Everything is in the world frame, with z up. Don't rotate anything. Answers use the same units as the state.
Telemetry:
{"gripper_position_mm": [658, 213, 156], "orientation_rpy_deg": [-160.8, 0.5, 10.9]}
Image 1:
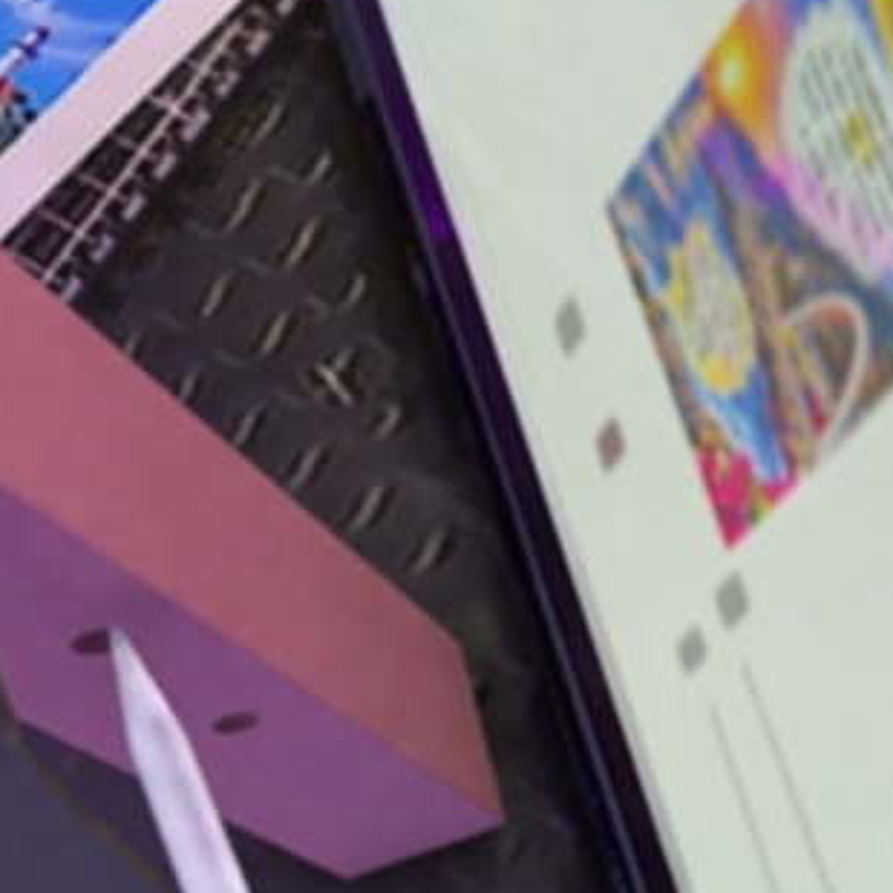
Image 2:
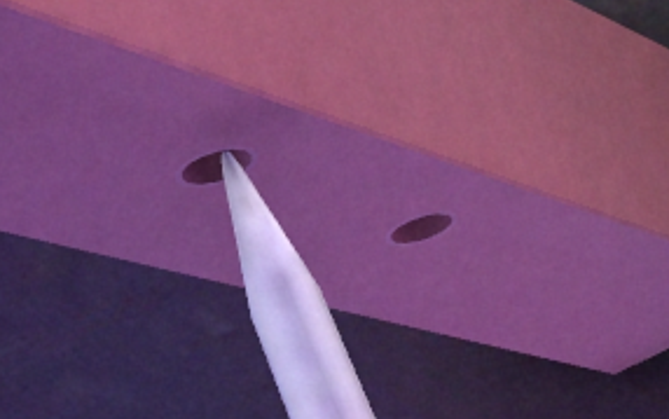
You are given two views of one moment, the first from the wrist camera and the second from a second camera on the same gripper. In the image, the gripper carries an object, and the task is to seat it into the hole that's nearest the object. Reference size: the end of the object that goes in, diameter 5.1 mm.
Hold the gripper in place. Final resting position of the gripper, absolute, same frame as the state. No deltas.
[658, 213, 156]
